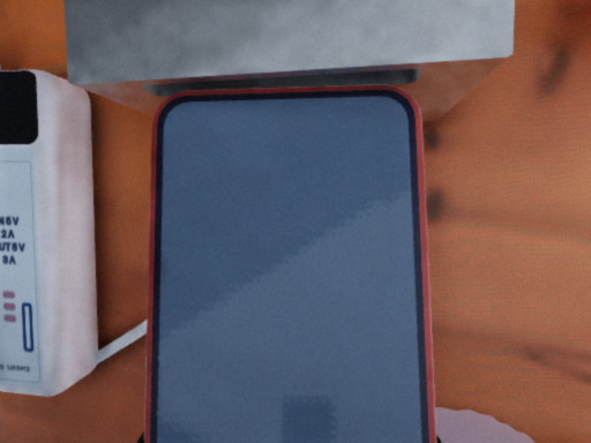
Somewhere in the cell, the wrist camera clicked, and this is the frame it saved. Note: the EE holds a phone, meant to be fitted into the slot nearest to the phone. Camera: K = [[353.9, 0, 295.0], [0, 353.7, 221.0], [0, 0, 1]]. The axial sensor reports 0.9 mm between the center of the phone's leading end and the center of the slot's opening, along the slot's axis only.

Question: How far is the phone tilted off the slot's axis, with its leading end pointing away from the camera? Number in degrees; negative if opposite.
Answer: +9

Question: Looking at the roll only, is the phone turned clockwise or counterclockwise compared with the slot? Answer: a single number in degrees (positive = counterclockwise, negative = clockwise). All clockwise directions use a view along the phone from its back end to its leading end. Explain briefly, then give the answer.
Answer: Across its leading end, its midline runs from (175, 95) to (397, 88)
Matched to the slot, that would run from (181, 101) to (399, 82)
So it's rolled about 7° clockwise
So: -7

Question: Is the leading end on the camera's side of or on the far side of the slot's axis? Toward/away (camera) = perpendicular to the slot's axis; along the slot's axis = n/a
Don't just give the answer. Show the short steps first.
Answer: Leading end at (285, 92), slot at (275, 84)
Gap along the axis ≈ 0.9 mm
Pushed straight in, it lands at (285, 89)
Its miss has a component of 4.8 px away from the camera
Scale that way ≈ 1.05 px/mm
Offset = 4.8 / 1.05 = 4.6 mm
So: Far side

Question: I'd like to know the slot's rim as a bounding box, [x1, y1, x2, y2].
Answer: [136, 68, 423, 97]

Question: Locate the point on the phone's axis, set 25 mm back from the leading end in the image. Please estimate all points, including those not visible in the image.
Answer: (286, 174)

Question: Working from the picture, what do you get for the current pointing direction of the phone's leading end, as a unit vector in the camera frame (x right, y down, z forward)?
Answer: [-0.01, -1.00, 0.09]

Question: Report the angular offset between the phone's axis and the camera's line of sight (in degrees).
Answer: 65

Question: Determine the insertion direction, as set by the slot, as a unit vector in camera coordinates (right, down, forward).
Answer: [-0.01, -1.00, -0.07]

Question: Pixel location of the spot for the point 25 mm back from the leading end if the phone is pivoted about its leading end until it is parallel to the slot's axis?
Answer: (285, 176)
